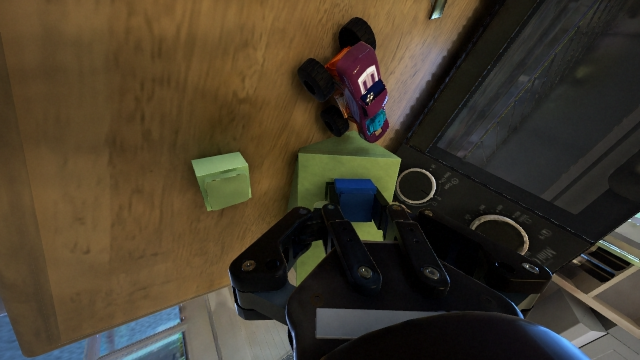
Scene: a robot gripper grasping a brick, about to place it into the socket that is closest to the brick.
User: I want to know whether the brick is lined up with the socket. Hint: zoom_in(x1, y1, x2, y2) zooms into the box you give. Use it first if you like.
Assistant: zoom_in(310, 150, 410, 250)
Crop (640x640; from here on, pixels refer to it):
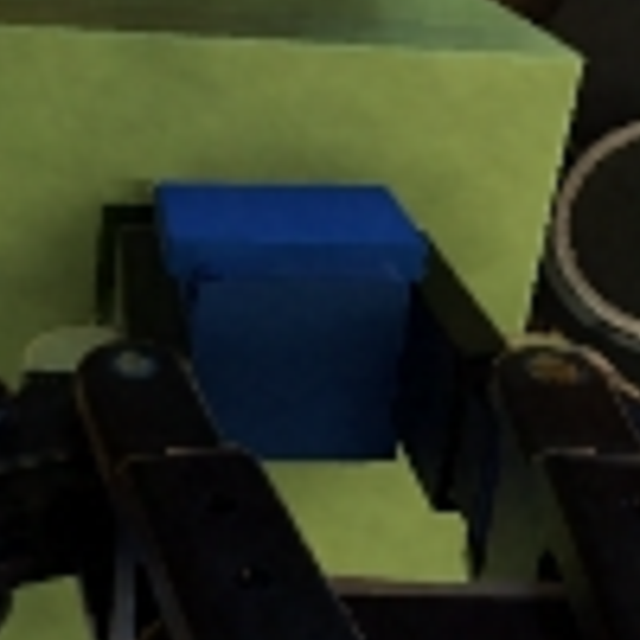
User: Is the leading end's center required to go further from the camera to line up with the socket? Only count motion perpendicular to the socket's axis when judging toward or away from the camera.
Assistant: Yes
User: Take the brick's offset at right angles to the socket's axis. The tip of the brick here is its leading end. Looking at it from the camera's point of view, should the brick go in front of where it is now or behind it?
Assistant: behind
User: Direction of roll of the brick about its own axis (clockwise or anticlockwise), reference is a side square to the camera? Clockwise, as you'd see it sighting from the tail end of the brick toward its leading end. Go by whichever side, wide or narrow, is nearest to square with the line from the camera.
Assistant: Clockwise
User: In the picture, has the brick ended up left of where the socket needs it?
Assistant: No
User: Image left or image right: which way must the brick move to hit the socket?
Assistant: Image left
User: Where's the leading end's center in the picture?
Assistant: x=262, y=288
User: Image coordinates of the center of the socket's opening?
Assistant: x=214, y=322
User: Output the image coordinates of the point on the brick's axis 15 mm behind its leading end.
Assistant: x=281, y=338
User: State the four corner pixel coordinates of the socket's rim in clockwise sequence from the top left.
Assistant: x=101, y=202, x=352, y=216, x=318, y=433, x=85, y=421
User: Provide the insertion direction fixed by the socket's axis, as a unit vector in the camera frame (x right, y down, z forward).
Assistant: [0.00, -0.37, 0.93]
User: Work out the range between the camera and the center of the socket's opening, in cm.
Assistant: 17.8 cm
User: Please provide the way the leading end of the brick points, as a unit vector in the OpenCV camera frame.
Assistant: [-0.01, -0.37, 0.93]
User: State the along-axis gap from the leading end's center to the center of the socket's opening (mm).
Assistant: 1
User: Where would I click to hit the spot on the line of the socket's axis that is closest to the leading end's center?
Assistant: x=215, y=327
